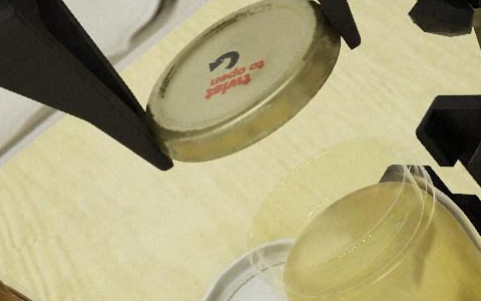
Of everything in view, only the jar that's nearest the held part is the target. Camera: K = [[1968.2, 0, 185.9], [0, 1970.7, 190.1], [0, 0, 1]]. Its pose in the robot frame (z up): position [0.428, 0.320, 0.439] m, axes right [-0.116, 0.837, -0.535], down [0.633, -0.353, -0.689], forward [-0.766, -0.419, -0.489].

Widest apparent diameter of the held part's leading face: 216 px
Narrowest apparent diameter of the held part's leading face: 101 px
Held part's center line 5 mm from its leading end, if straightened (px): (238, 73)
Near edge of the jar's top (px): (358, 246)
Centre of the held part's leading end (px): (248, 87)
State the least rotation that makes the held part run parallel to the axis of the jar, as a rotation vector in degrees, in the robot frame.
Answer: [0, 0, 0]
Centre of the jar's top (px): (326, 202)
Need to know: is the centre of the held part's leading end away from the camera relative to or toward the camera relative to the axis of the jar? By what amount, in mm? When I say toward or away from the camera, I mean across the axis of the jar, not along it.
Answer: Away, 18 mm
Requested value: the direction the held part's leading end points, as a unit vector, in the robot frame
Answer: [0.00, -0.01, -1.00]
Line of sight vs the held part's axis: 62 deg
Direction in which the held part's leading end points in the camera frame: [0.53, 0.69, 0.49]
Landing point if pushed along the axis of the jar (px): (309, 171)
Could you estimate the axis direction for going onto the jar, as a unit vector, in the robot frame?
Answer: [0.00, 0.00, -1.00]
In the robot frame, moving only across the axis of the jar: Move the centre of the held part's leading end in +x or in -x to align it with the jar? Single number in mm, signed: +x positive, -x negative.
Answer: 17
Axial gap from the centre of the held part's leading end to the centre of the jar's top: 32 mm
